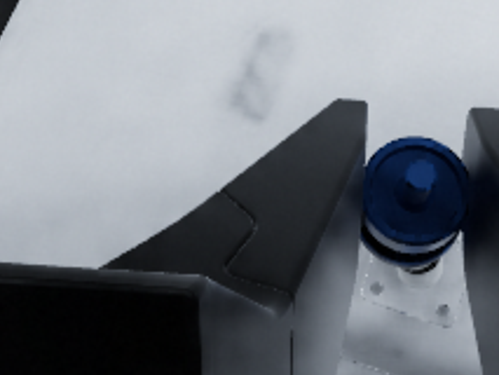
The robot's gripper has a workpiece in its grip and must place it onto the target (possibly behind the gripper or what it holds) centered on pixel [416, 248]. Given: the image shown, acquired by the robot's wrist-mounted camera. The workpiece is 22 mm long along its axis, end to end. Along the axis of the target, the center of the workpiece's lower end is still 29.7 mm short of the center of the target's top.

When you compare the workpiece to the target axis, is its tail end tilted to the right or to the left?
right

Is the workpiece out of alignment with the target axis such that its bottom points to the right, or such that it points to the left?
left

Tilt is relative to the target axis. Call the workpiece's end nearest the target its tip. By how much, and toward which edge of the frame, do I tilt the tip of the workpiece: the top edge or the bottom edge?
3° toward the bottom edge

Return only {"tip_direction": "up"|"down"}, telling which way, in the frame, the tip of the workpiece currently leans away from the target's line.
{"tip_direction": "up"}

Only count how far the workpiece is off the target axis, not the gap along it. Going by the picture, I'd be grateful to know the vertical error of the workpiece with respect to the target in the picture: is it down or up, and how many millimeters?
Down, 1.9 mm

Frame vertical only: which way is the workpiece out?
Toward the bottom
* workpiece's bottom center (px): [407, 214]
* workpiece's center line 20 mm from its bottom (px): [419, 179]
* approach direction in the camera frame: [0.12, 0.35, 0.93]
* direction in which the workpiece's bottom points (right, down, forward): [0.01, 0.29, 0.96]
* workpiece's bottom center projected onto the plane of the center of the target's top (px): [415, 259]
